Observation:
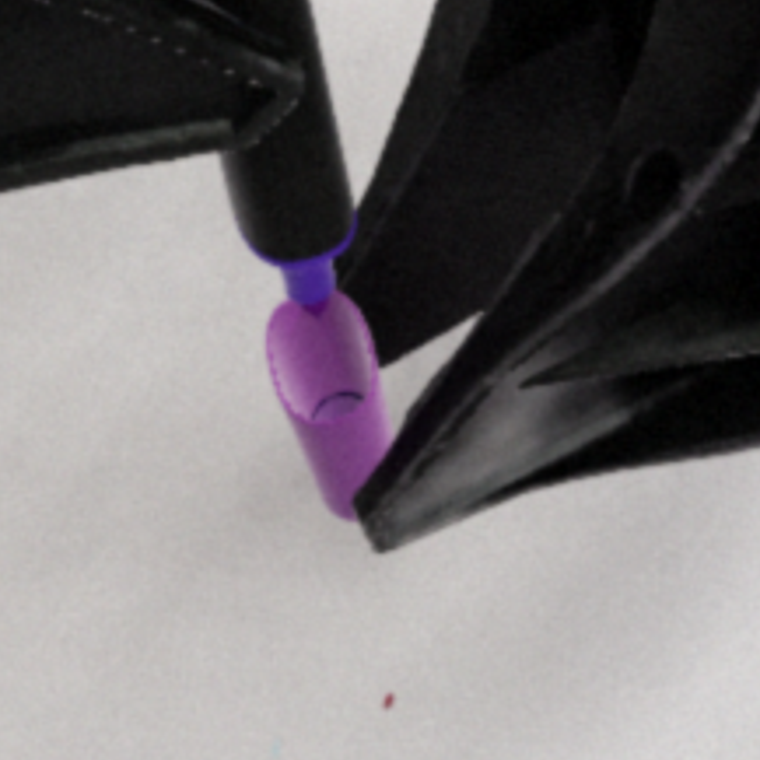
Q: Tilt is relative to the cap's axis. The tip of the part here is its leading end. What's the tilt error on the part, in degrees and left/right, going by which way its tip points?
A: 3° left

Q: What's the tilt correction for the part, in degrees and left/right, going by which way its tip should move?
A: 3° right

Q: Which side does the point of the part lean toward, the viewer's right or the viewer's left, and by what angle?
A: The viewer's left, 3°

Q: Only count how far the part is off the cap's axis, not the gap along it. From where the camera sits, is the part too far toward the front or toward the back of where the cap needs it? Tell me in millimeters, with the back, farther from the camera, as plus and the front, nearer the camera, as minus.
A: +7.8 mm

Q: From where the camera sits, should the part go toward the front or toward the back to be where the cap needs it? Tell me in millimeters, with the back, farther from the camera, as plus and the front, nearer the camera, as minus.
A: -7.8 mm

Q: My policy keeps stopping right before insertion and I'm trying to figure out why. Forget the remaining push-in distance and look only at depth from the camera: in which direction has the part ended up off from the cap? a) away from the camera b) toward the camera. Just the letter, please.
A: a
